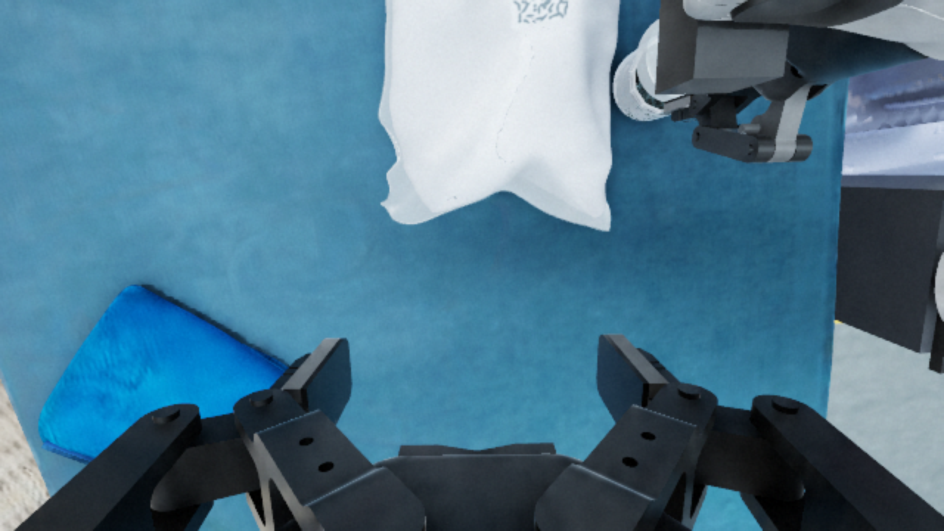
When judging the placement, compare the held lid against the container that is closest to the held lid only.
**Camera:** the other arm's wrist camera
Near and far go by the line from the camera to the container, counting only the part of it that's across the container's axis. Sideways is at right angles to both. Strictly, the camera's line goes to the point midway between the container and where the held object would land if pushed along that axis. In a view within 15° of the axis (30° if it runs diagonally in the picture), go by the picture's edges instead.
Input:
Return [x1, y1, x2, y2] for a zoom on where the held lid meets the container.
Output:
[570, 0, 740, 170]
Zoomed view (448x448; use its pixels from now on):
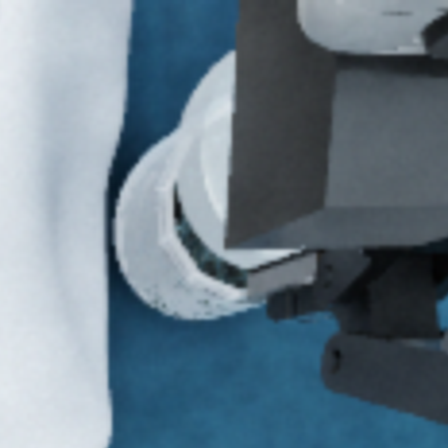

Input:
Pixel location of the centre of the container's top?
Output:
(259, 196)

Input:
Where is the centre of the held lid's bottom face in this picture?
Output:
(277, 156)

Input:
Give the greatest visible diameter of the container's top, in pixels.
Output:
206

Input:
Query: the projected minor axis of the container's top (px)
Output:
180

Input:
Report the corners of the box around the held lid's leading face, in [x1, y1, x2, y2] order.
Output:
[174, 35, 378, 272]

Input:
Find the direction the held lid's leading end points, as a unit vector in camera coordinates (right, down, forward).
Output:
[-0.13, -0.21, 0.97]

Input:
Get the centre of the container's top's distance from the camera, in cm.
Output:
33.4 cm

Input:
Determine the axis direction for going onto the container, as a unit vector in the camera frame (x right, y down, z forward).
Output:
[-0.01, -0.21, 0.98]

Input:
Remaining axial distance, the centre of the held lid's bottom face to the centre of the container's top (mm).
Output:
3.4 mm

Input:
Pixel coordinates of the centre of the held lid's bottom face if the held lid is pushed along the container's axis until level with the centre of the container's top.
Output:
(271, 159)

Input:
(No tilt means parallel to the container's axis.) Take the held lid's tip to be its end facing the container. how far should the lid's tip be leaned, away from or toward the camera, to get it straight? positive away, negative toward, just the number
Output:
+6°

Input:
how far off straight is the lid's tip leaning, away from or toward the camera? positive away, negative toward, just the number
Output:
-6°

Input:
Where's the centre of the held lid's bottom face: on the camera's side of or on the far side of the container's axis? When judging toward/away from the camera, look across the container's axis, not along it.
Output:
Far side

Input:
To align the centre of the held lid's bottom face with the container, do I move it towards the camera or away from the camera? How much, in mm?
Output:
5.7 mm towards

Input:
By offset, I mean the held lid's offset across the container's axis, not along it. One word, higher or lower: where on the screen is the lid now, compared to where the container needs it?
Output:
higher

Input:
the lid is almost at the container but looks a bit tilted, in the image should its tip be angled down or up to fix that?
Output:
its tip should be angled down.

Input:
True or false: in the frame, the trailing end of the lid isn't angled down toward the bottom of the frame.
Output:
False
